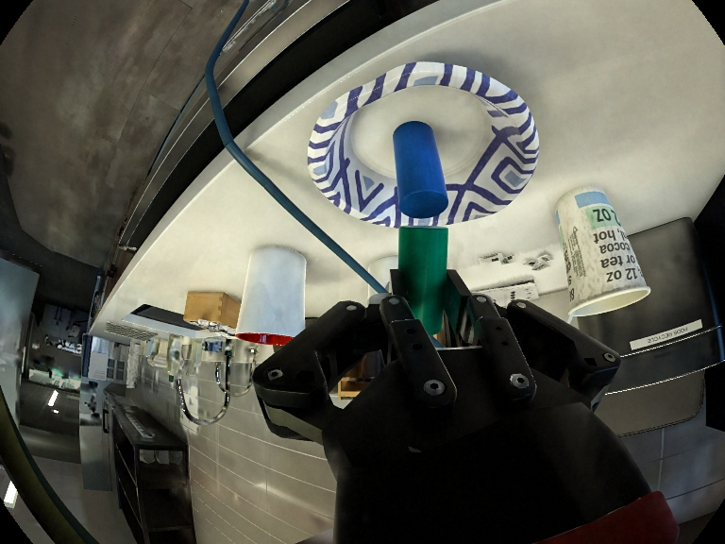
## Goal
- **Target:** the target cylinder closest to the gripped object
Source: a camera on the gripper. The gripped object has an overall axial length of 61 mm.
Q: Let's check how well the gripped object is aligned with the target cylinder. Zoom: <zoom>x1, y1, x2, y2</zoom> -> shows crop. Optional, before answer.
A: <zoom>320, 160, 510, 350</zoom>
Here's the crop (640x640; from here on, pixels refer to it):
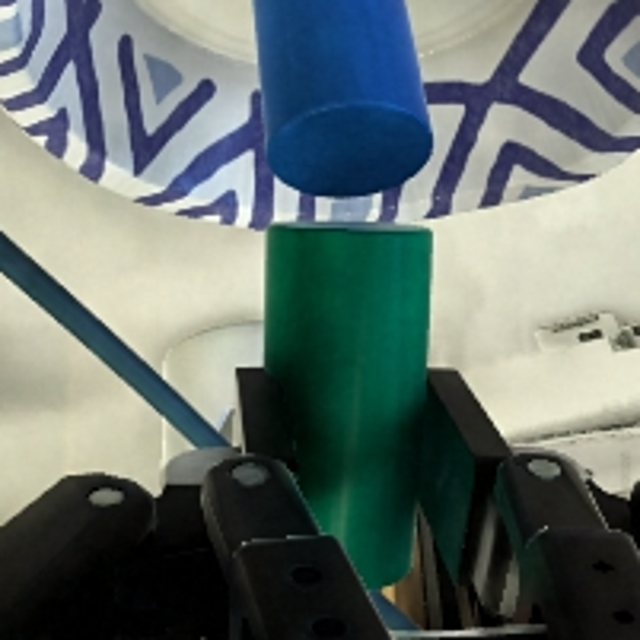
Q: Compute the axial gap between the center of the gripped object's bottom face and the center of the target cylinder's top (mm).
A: 12.5
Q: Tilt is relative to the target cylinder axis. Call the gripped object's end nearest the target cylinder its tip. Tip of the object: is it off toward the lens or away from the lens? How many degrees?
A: Toward the lens, 33°
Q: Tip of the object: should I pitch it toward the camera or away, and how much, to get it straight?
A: Away, 33°
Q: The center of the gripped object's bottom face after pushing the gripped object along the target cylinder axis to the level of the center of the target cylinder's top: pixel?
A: (342, 163)
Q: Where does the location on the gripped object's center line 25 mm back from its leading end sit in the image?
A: (344, 370)
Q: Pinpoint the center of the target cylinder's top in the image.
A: (350, 156)
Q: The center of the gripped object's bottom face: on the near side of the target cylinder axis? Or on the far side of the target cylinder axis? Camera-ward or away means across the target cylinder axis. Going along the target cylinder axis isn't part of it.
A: Far side
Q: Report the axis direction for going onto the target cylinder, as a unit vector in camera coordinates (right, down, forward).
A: [0.00, -0.93, 0.37]
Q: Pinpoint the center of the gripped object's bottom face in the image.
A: (349, 224)
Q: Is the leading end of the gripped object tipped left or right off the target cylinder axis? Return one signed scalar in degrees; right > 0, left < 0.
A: 8
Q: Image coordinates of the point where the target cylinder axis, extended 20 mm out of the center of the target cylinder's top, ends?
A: (363, 257)
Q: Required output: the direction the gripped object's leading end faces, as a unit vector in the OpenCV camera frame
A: [0.00, -0.98, -0.21]
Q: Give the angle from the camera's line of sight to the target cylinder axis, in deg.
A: 56
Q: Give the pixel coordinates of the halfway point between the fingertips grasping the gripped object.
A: (339, 419)
